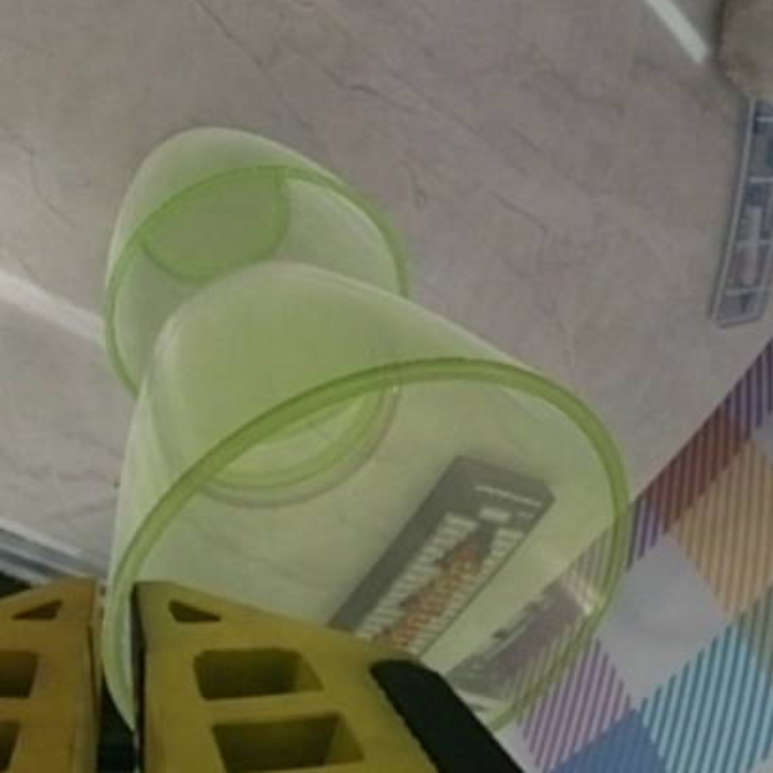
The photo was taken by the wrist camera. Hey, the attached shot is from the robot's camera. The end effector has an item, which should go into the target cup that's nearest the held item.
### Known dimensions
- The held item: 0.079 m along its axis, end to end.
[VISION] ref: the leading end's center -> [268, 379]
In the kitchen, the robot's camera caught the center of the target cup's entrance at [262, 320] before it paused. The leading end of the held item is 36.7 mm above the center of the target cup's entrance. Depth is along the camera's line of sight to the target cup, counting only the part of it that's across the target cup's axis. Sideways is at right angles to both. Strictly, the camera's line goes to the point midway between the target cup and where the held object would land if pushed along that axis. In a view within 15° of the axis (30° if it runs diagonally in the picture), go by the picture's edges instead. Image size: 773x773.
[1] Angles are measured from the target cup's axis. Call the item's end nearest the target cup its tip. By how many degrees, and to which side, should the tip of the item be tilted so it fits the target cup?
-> 3.0° to the right
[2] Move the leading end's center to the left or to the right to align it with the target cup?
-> right
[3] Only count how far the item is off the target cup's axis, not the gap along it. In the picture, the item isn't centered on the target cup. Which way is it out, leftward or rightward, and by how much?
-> Leftward, 3.9 mm
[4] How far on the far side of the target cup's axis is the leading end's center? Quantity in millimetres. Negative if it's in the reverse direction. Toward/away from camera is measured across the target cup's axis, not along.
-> -7.8
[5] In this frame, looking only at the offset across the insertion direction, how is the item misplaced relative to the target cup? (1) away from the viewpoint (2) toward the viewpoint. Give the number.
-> 2
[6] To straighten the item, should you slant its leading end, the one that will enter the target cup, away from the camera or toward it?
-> toward
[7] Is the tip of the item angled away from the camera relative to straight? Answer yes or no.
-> yes
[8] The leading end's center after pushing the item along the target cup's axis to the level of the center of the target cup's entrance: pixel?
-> [238, 302]
